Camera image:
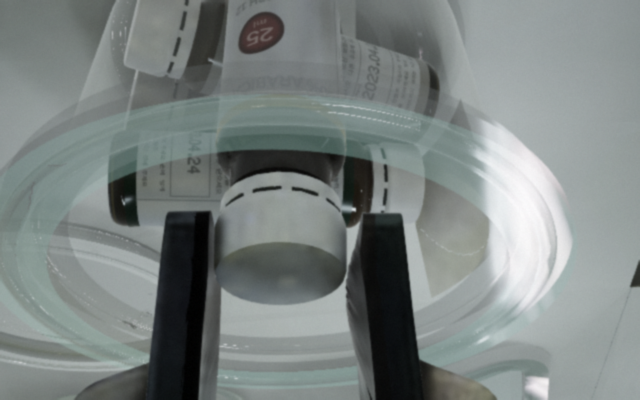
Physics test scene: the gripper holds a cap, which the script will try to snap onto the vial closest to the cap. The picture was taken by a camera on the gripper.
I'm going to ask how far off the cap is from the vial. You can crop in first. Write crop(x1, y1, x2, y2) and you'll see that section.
crop(140, 130, 350, 340)
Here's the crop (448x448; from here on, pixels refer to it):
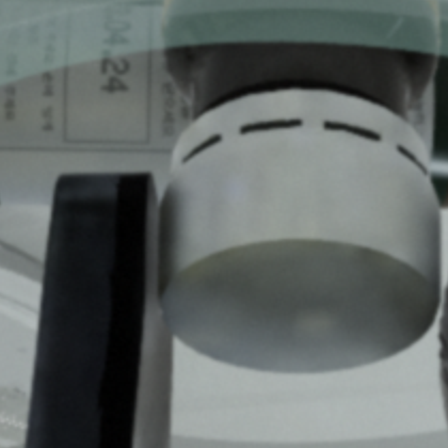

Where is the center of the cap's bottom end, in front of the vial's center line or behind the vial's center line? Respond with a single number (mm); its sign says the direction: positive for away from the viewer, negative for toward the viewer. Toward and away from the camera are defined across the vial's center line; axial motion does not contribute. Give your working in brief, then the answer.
Leading end at [300, 166], vial at [299, 146]
Gap along the axis ≈ 3.0 mm
Pushed straight on, it lands at [301, 135]
Its miss has a component of 11.4 px toward the viewer
Scale that way ≈ 7.0 px/mm
Offset = 11.4 / 7.0 = 1.6 mm
=> -1.6
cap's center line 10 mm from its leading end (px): [300, 273]
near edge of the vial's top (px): [300, 79]
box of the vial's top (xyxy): [188, 80, 408, 205]
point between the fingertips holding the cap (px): [300, 227]
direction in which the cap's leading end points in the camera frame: [-0.03, -0.82, 0.58]
